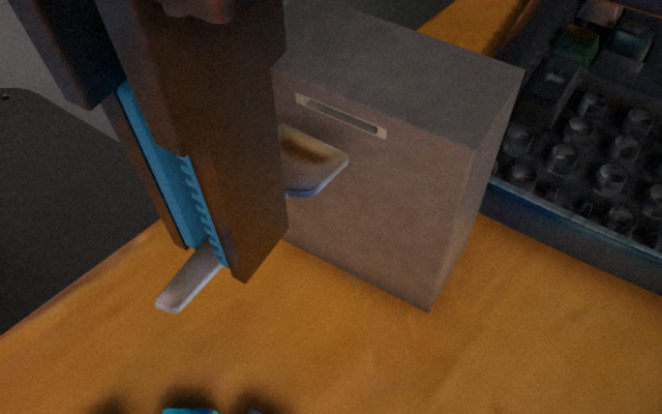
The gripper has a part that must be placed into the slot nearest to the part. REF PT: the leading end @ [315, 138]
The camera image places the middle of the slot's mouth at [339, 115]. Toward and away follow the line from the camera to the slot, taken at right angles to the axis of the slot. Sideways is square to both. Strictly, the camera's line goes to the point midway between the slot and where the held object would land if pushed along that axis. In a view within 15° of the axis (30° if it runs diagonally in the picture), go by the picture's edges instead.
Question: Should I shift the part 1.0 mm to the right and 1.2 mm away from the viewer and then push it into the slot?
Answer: Yes. It's already straight, so go ahead.

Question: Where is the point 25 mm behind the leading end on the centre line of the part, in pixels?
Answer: [259, 200]

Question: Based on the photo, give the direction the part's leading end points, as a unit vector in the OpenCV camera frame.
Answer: [0.52, -0.65, 0.56]

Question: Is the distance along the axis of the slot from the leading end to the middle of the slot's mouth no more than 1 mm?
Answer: No

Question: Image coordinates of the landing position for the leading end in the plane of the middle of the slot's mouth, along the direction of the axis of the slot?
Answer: [339, 111]

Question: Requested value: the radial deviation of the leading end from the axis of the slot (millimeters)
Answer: 1.5
